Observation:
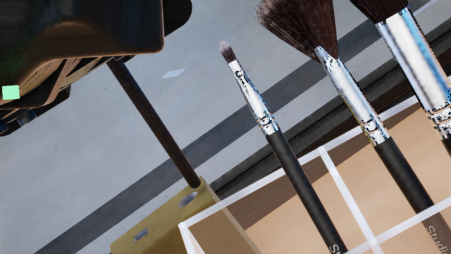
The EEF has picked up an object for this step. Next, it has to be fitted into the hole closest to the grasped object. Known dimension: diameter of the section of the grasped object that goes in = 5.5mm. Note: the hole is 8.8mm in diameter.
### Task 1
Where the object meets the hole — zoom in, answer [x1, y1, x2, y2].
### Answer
[130, 110, 240, 220]
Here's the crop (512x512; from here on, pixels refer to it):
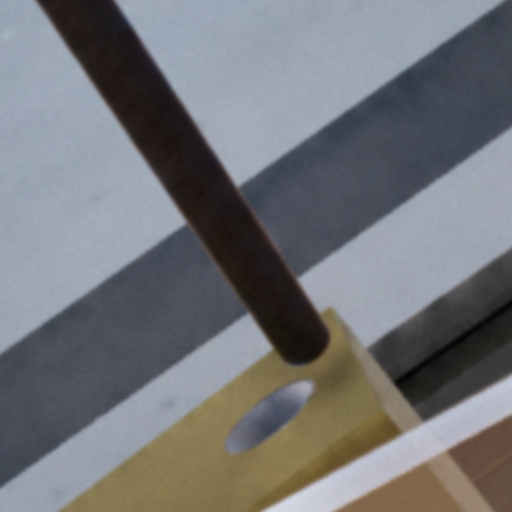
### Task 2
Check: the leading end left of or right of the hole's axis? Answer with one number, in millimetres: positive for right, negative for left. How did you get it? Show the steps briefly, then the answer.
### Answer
Leading end at (312, 355), hole at (269, 416)
Gap along the axis ≈ 2.4 mm
Pushed straight in, it lands at (329, 376)
Its miss has a component of 71.5 px right
Scale that way ≈ 11.68 px/mm
Offset = 71.5 / 11.68 = 6.1 mm
=> 6.1
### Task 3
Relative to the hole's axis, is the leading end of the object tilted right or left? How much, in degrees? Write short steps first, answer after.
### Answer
Leading end at (312, 355)
30 mm back along its center line: (126, 76)
If it were straight, that would be at (102, 88)
The difference has a component of 26.1 px right
At about 11.94 px/mm, that's 26.1 / 11.94 = 2.2 mm
Its tail end leans asin(2.2 / 30) = 4° that way, so its leading end points left
=> 4° left
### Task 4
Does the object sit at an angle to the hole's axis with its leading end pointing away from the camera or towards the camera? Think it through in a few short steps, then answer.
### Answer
If it were straight, the object would be seen about 72° from end-on
It's seen about 70° from end-on
Its tail end leans 72 - 70 = 2° towards the camera, so its leading end points away from the camera
=> Away
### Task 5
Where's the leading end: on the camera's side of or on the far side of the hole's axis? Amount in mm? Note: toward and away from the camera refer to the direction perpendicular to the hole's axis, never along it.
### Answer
1.8 mm to the camera's side
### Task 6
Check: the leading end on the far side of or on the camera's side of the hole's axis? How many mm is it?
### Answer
1.8 mm to the camera's side
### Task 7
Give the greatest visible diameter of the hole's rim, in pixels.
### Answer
104
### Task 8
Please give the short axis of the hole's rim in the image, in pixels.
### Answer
33
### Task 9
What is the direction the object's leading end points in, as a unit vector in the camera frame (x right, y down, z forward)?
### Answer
[0.51, 0.80, 0.32]
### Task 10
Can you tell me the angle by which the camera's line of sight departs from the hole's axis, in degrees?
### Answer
72
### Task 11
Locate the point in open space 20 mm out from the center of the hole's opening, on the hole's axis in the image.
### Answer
(130, 240)
